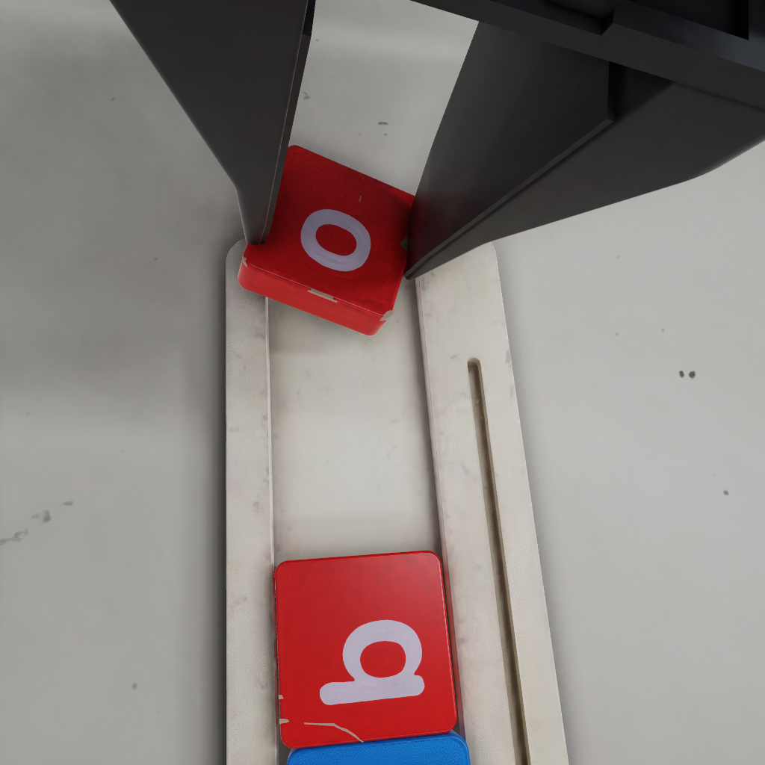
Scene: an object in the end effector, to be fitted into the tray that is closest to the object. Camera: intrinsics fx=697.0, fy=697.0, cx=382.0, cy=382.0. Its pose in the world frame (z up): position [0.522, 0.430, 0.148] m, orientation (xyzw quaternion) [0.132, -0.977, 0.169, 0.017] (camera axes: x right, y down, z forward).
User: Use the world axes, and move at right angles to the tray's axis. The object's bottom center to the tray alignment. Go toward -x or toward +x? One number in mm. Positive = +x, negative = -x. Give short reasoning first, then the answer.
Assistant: Move to the right ≈ 6.3 mm, along [-0.97, -0.23, 0.00]
Move away from the viewer ≈ -31.3 mm, along [0.23, -0.97, 0.00]
x: 6.3 × -0.97 + -31.3 × 0.23 = -13.3 mm
So: -13.3
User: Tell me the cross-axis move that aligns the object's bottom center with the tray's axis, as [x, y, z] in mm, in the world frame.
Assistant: [-13.3, 29.0, 0.0]
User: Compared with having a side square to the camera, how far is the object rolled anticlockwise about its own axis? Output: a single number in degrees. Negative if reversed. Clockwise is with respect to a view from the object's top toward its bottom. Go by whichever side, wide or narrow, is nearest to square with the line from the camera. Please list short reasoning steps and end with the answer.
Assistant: Across its bottom, its midline runs from x=259, y=223 to x=394, y=278
Square to the camera, that would run from x=261, y=219 to x=393, y=283
So it's rolled about 5° anticlockwise
So: 5
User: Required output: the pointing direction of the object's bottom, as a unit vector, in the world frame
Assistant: [0.21, 0.08, -0.97]
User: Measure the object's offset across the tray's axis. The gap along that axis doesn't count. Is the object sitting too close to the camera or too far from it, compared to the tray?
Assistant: Too far
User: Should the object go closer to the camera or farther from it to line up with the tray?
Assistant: Closer
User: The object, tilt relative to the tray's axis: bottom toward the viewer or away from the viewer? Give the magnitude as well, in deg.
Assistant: toward, 2°
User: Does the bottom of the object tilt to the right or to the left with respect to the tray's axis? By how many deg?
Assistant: left, 13°
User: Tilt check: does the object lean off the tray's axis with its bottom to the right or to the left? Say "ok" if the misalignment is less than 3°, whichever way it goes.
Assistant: left
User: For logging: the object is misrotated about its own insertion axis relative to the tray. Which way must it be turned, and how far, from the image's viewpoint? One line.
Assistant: counterclockwise 20 degrees
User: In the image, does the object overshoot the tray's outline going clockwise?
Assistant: Yes.
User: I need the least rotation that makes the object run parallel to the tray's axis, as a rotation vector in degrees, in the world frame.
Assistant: [-5, 12, 0]
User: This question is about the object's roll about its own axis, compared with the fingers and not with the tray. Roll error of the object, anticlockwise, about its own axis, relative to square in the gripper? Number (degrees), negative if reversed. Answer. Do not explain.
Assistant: -13
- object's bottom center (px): x=328, y=251
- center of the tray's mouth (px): x=350, y=398
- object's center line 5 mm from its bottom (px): x=333, y=239
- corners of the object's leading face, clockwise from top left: x=282, y=167, x=411, y=222, x=376, y=340, x=233, y=285
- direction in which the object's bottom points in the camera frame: [-0.30, 0.34, 0.89]
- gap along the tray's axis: 5.5 mm
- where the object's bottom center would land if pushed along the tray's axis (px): x=328, y=264
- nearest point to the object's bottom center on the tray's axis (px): x=351, y=390
